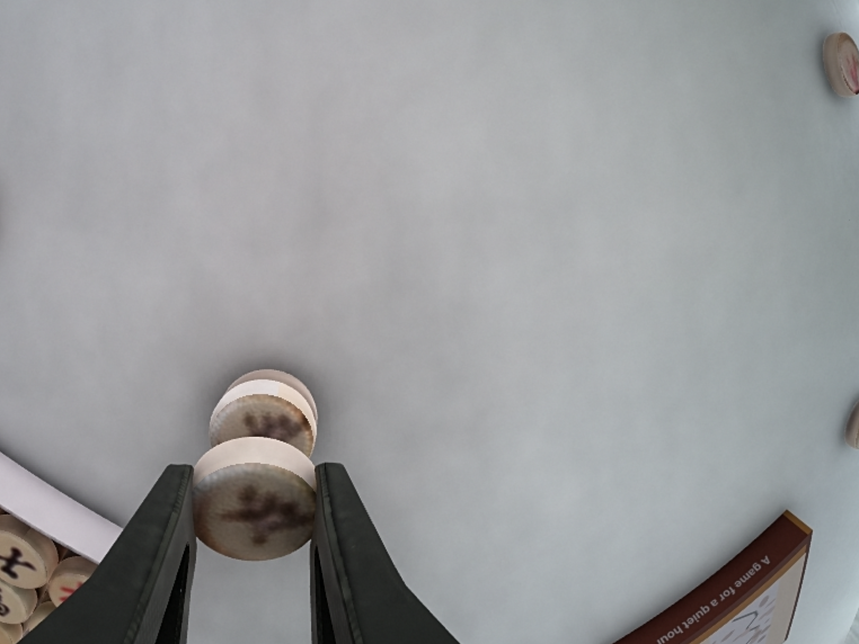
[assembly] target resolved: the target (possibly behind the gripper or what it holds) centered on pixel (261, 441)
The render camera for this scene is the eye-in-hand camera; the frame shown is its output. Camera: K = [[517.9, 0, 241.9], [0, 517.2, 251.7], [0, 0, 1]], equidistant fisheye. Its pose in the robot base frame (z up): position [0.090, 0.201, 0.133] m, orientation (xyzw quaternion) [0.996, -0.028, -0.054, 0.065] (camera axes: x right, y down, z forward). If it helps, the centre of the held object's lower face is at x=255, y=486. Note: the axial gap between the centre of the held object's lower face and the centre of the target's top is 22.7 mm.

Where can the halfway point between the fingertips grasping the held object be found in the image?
x=255, y=481

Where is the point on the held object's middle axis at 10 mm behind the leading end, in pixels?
x=253, y=517

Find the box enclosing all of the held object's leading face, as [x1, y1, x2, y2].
[190, 433, 319, 532]

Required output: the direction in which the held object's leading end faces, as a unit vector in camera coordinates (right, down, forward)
[0.05, -0.20, 0.98]

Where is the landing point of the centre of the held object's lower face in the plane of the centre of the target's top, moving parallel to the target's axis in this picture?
x=262, y=435

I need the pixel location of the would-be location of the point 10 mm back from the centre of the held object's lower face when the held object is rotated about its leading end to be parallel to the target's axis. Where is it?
x=250, y=515

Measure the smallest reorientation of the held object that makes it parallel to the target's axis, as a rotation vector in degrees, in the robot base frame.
[-4, -3, 0]

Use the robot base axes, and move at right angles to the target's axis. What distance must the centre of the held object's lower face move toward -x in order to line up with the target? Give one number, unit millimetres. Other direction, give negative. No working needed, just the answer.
0

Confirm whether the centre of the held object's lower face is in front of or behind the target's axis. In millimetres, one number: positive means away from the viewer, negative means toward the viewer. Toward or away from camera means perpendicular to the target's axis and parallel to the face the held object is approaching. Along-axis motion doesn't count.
-2

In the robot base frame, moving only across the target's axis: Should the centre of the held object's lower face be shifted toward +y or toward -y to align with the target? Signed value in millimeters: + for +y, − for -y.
-2

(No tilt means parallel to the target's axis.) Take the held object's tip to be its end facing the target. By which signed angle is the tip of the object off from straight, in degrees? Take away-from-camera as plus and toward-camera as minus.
-3°

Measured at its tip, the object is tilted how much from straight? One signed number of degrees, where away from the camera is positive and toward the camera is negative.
-3°

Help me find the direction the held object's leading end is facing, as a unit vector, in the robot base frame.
[-0.05, 0.07, -1.00]

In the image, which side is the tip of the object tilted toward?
Left

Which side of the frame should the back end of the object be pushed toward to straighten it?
Left

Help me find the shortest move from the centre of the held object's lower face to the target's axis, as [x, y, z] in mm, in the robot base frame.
[-0.4, -1.7, 0.0]
